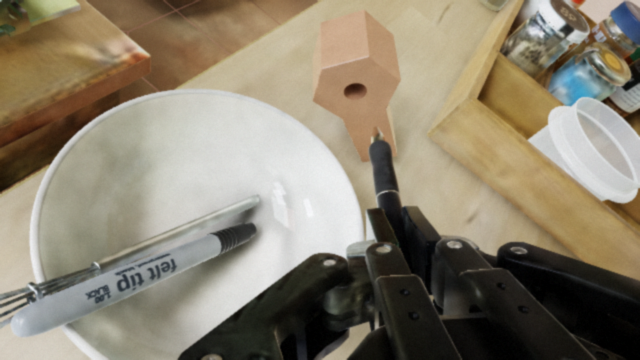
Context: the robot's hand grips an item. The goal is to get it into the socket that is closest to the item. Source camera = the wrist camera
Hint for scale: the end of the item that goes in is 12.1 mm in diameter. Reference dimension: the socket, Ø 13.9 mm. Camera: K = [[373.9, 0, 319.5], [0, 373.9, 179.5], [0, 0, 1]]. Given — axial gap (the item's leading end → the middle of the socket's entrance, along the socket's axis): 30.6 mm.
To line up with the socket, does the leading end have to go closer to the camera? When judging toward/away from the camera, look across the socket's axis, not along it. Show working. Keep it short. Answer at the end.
Leading end at (375, 128), socket at (355, 91)
Gap along the axis ≈ 30.6 mm
Pushed straight in, it lands at (371, 87)
Its miss has a component of 2.6 px closer to the camera
Scale that way ≈ 1.2 px/mm
Offset = 2.6 / 1.2 = 2.2 mm
Final answer: no

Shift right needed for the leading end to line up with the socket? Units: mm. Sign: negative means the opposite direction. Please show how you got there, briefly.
Leading end at (375, 128), socket at (355, 91)
Gap along the axis ≈ 30.6 mm
Pushed straight in, it lands at (371, 87)
Its miss has a component of 16.5 px right
Scale that way ≈ 1.7 px/mm
Offset = 16.5 / 1.7 = 9.7 mm
Final answer: -9.7

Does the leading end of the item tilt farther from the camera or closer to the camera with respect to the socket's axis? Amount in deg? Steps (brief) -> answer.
Leading end at (375, 128)
50 mm back along its center line: (389, 203)
If it were straight, that would be at (384, 210)
The difference has a component of 5.4 px closer to the camera
At about 0.94 px/mm, that's 5.4 / 0.94 = 5.7 mm
Its back end leans asin(5.7 / 50) = 7° that way, so its leading end points farther from the camera
Final answer: farther, 7 deg

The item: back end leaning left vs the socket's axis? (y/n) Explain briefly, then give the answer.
Leading end at (375, 128)
50 mm back along its center line: (389, 203)
If it were straight, that would be at (384, 210)
The difference has a component of 4.6 px right
At about 2.15 px/mm, that's 4.6 / 2.15 = 2.1 mm
Its back end leans asin(2.1 / 50) = 2° that way, so its leading end points left
Final answer: no

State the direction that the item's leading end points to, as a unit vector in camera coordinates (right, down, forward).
[-0.03, -0.79, 0.61]

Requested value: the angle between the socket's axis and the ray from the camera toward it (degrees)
46 deg
